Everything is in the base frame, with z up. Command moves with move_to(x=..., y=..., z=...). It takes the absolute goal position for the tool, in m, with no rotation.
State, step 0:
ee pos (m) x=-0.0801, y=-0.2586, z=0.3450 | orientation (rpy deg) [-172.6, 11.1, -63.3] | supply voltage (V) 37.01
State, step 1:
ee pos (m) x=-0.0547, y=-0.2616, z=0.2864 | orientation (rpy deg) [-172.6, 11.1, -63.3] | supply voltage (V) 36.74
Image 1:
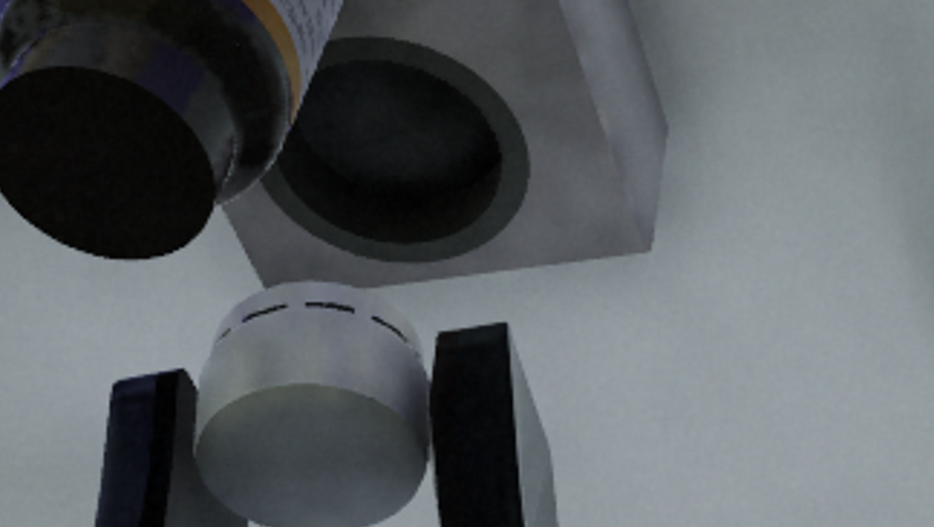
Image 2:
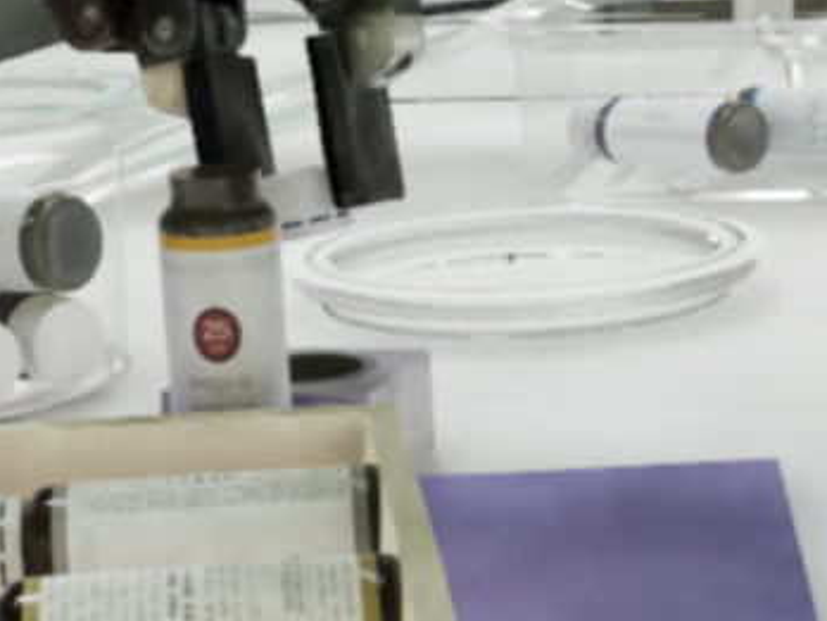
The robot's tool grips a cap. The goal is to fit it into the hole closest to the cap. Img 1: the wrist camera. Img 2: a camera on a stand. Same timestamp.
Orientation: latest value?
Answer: [-172.6, 11.1, -63.3]

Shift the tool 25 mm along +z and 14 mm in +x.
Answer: move_to(x=-0.0407, y=-0.2616, z=0.3114)

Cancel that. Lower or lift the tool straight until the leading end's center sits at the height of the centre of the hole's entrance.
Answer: move_to(x=-0.0547, y=-0.2616, z=0.2578)
